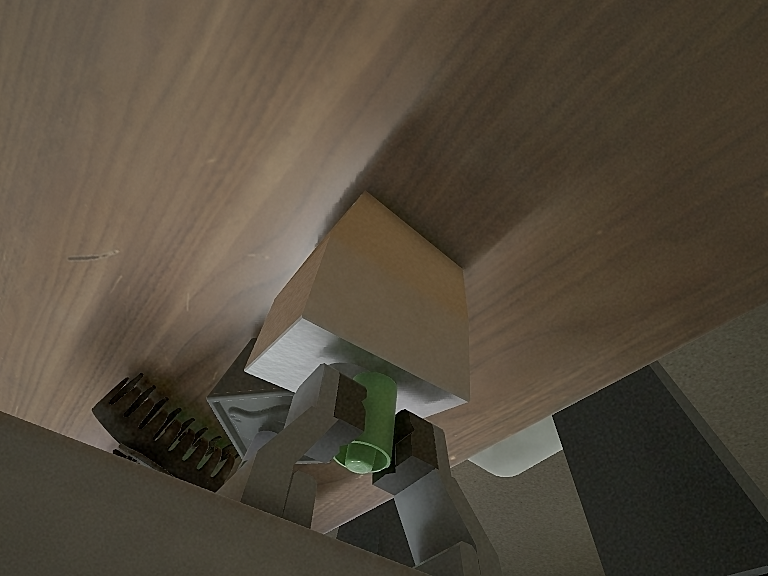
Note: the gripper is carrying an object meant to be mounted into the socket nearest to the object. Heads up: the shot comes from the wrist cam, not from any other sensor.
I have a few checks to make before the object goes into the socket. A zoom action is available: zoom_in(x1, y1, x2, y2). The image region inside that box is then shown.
zoom_in(260, 320, 460, 520)
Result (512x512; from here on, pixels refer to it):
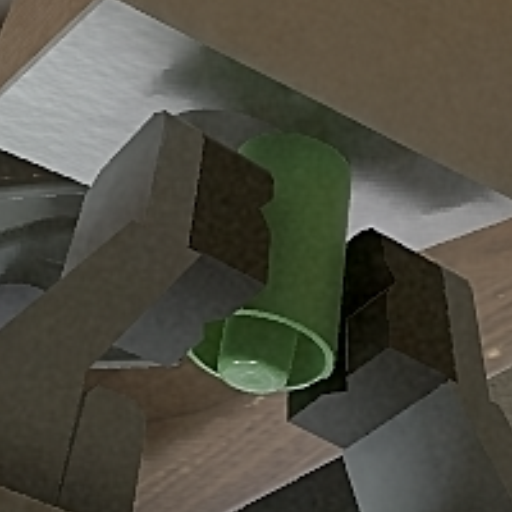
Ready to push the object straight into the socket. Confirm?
Not yet. Tilt the object's rear end 10 deg away from the viewer, pivoting on its leading end. Shift the object 8.9 mm to the left and 1.7 mm away from the viewer. Then slide it straight in.
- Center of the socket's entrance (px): (228, 144)
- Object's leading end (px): (293, 170)
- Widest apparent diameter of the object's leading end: 120 px
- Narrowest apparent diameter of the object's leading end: 73 px
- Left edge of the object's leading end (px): (234, 157)
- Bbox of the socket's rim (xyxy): [160, 109, 295, 177]
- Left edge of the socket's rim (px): (160, 132)
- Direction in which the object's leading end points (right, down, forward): [0.14, -0.61, 0.78]
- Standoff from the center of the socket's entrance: 2.7 mm
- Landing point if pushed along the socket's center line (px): (296, 151)
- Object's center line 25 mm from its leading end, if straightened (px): (258, 376)
